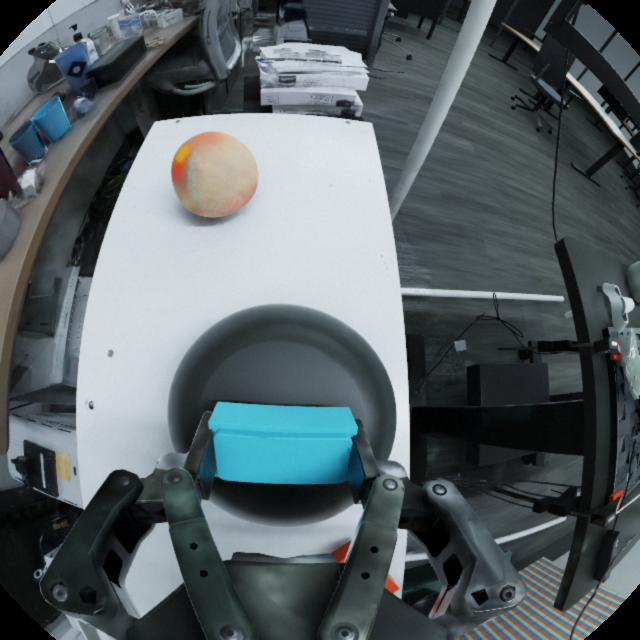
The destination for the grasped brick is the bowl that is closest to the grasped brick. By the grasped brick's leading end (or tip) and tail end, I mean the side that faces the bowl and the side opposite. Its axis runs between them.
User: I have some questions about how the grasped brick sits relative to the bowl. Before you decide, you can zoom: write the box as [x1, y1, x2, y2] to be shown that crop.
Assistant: [90, 250, 480, 640]
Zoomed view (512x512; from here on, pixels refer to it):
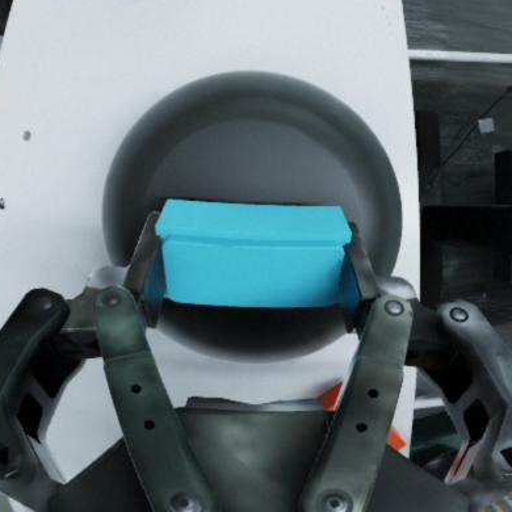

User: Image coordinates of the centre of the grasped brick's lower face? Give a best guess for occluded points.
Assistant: (252, 240)

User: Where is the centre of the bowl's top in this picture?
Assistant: (251, 228)

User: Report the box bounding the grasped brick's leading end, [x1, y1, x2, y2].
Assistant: [167, 198, 340, 272]

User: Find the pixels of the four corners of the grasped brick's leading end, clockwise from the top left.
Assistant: (167, 198), (340, 206), (330, 272), (172, 267)

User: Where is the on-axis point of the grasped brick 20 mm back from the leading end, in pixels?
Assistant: (252, 272)

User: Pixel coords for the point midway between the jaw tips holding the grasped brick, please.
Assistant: (253, 230)

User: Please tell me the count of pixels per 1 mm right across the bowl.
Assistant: 2.5

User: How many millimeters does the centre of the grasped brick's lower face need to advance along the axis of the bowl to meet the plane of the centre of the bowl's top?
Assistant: Hard to tell from nearly end-on: about 1 to 17 mm. A side view would help.

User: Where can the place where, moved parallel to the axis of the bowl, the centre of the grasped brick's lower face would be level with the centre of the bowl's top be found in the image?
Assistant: (252, 237)

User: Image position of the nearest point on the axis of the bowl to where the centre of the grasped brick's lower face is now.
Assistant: (251, 230)

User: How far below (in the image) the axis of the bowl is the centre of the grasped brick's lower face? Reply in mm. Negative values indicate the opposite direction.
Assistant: 4.0

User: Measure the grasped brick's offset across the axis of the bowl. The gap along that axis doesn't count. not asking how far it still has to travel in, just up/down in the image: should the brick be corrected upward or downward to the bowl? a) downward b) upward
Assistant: b

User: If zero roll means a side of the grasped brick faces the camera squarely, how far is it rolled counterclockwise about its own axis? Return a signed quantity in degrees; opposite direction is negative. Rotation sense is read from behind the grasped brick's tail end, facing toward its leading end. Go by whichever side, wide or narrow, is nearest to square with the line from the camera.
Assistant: -1

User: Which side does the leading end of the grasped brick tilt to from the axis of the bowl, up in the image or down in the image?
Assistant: Up

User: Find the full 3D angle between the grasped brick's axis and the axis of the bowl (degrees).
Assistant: 26°
